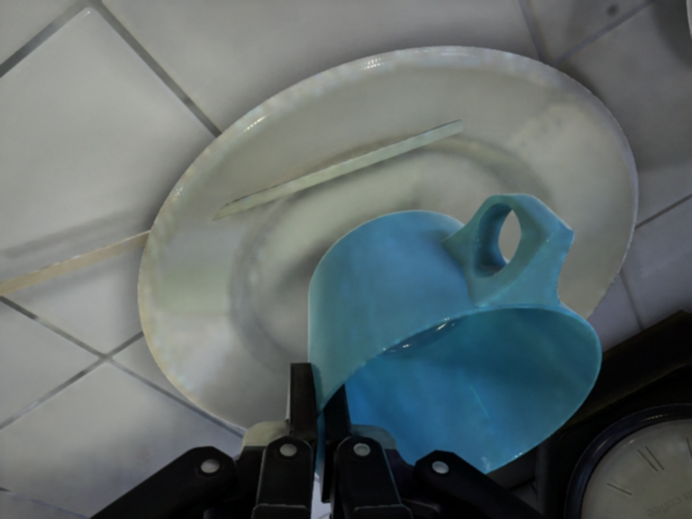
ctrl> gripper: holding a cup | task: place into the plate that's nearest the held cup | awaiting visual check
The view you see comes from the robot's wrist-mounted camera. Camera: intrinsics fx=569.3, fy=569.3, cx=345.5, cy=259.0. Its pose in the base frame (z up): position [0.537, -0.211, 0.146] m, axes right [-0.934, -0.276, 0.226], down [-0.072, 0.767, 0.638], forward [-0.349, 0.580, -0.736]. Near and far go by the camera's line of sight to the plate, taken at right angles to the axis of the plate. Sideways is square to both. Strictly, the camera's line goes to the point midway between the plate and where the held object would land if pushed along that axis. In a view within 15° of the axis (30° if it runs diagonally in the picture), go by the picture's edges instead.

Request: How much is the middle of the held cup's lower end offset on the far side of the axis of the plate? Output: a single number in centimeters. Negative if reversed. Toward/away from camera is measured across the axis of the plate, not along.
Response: -1.86
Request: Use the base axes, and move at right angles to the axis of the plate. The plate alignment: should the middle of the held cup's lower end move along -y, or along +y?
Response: +y
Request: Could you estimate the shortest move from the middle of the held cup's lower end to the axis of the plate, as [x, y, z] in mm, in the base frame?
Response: [-11.2, 14.8, 0.0]
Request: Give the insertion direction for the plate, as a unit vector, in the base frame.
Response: [0.00, 0.00, -1.00]
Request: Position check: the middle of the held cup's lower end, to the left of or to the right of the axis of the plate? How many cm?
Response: left, 0.01 cm
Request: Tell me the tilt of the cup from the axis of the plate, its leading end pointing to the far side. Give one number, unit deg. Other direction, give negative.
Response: -1
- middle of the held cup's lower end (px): [394, 279]
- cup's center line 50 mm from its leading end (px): [441, 379]
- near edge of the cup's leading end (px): [367, 218]
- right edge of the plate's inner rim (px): [624, 205]
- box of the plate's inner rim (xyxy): [160, 75, 622, 436]
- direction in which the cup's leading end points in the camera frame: [-0.25, -0.64, 0.73]
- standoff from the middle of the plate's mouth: 0.45 cm
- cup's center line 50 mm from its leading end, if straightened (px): [437, 379]
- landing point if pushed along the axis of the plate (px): [391, 272]
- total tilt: 2 deg
